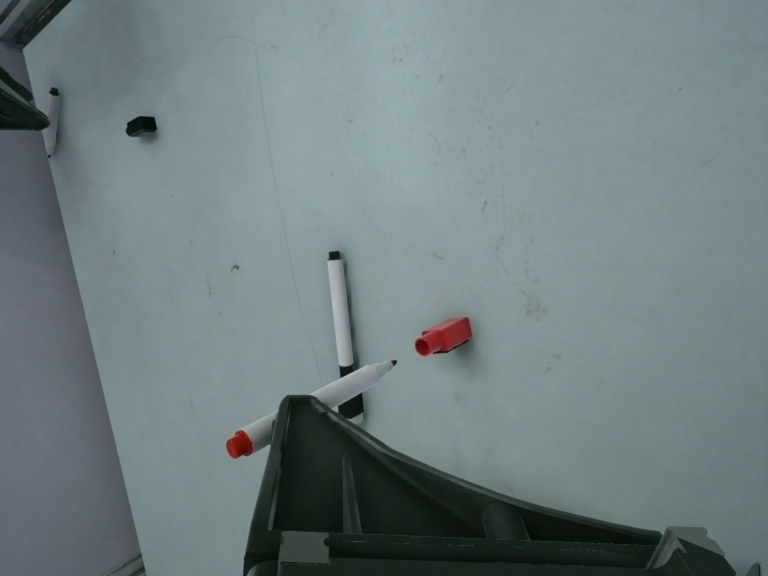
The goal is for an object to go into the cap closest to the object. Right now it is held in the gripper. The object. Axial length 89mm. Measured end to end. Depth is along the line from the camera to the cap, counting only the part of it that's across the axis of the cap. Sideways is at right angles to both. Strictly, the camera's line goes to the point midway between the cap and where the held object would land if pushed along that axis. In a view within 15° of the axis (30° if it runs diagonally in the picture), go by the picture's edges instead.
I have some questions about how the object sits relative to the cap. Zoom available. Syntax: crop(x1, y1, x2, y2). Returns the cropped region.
crop(350, 320, 450, 420)
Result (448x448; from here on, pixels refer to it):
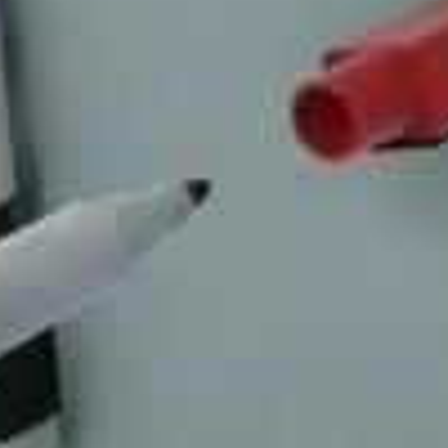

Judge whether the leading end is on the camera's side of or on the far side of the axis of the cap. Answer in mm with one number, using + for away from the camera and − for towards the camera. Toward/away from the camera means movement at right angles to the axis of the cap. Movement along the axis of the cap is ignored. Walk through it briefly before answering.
Leading end at (206, 185), cap at (324, 121)
Gap along the axis ≈ 9.9 mm
Pushed straight in, it lands at (264, 155)
Its miss has a component of 68.7 px away from the camera
Scale that way ≈ 7.04 px/mm
Offset = 68.7 / 7.04 = 9.8 mm
So: 9.8

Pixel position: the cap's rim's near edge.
(348, 109)

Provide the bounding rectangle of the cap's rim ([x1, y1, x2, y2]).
[295, 87, 353, 156]

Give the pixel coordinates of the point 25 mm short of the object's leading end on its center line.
(46, 271)

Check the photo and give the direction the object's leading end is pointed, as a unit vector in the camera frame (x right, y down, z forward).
[0.63, -0.22, 0.75]

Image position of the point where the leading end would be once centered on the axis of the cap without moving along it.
(267, 151)

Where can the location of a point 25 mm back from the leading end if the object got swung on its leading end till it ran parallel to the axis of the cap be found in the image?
(44, 271)
